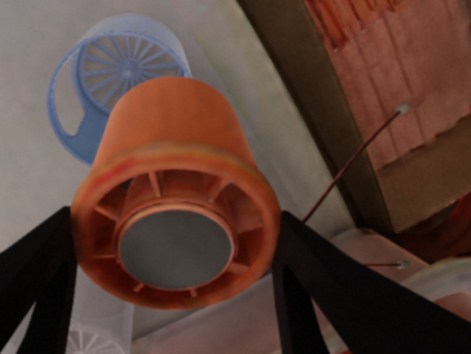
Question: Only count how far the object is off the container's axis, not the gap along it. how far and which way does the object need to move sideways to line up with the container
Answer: 20.0 mm left
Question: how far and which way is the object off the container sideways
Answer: 20.0 mm right
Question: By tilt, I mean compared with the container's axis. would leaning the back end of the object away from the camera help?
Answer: no
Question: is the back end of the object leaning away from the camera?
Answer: yes
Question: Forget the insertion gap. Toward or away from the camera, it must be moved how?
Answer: Toward the camera
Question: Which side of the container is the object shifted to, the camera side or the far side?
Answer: The far side, 9.1 mm.
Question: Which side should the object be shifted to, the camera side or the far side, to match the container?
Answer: The camera side, 9.1 mm.
